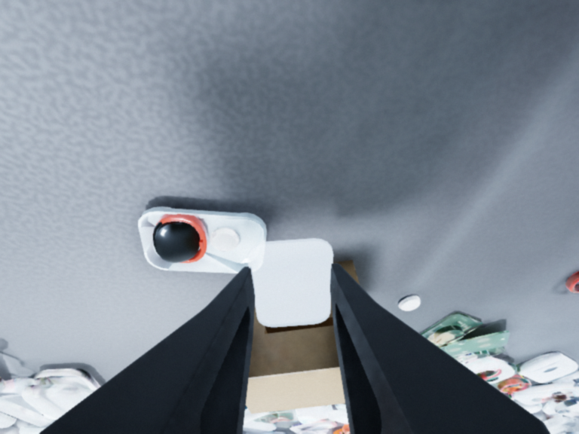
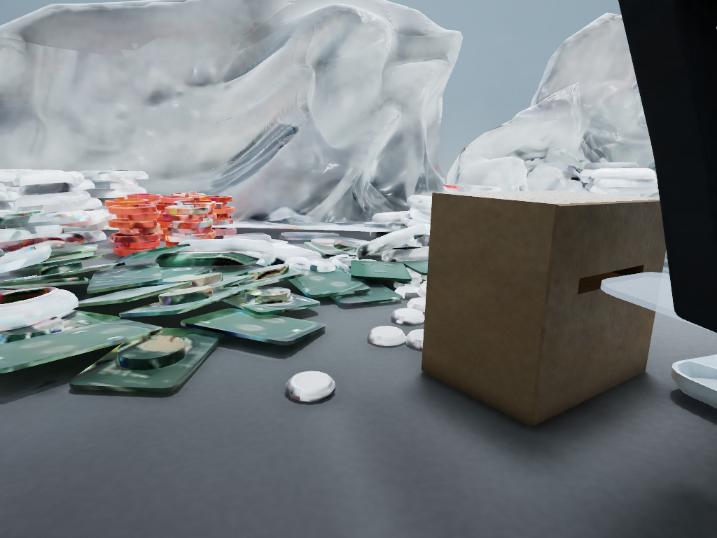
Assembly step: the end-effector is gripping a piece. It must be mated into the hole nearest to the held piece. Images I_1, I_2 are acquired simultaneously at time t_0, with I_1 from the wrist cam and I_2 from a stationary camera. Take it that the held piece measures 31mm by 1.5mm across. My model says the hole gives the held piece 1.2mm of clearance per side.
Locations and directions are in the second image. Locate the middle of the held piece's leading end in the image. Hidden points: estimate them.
(625, 278)

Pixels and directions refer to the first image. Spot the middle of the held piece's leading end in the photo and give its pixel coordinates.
(294, 324)

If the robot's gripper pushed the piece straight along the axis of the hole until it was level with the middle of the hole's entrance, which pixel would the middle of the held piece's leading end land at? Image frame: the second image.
(619, 276)

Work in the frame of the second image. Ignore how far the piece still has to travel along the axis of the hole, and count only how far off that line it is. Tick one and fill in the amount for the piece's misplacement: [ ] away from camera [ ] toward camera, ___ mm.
Away from camera, 3.2 mm

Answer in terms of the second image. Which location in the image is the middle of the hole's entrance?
(613, 278)

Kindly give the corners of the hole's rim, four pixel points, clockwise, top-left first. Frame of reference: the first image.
(264, 325), (339, 316), (340, 324), (264, 333)

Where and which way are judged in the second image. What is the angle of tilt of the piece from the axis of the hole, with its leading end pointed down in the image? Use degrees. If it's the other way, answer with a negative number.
-6

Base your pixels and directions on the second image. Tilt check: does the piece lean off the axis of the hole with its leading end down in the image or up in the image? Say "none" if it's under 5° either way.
Up

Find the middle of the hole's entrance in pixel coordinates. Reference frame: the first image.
(302, 325)

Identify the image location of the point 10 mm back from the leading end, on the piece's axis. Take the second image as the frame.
(664, 290)

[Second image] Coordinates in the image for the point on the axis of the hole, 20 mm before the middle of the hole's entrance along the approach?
(701, 296)

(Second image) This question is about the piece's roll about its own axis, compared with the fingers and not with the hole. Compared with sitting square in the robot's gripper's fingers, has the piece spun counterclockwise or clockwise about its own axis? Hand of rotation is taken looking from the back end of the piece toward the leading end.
Counterclockwise

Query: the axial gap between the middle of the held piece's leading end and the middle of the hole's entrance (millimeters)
1.5 mm

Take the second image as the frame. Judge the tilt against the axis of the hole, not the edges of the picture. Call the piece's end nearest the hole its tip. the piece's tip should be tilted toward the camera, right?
yes

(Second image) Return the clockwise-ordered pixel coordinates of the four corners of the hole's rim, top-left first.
(579, 278), (644, 264), (641, 278), (577, 294)

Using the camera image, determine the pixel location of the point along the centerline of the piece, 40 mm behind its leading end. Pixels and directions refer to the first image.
(290, 256)

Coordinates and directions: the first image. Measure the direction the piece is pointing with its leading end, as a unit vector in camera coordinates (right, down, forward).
[0.04, 0.82, 0.57]

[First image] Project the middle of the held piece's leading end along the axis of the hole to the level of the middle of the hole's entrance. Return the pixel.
(294, 326)
